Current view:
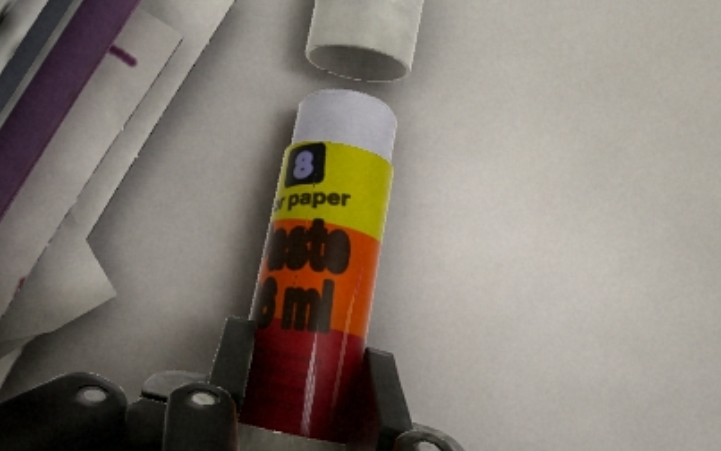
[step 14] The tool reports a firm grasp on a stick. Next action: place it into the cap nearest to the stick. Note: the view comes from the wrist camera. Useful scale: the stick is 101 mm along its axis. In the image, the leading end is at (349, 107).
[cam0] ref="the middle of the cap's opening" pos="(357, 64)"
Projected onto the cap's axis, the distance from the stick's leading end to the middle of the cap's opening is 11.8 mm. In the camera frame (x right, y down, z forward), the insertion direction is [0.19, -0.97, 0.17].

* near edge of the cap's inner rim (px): (360, 47)
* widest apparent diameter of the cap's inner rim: 100 px
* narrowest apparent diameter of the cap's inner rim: 32 px
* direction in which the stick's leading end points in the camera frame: [0.19, -0.93, 0.31]
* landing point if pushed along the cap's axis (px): (357, 66)
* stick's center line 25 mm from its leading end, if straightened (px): (332, 197)
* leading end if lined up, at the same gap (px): (349, 105)

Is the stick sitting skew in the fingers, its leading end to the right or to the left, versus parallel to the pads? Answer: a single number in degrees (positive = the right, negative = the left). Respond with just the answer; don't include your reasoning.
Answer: -1

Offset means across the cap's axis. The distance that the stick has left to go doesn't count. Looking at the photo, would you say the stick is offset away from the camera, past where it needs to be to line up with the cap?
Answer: Yes

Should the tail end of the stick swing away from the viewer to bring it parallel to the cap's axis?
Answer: yes

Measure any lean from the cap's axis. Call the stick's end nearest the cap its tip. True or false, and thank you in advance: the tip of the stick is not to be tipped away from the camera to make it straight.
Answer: True
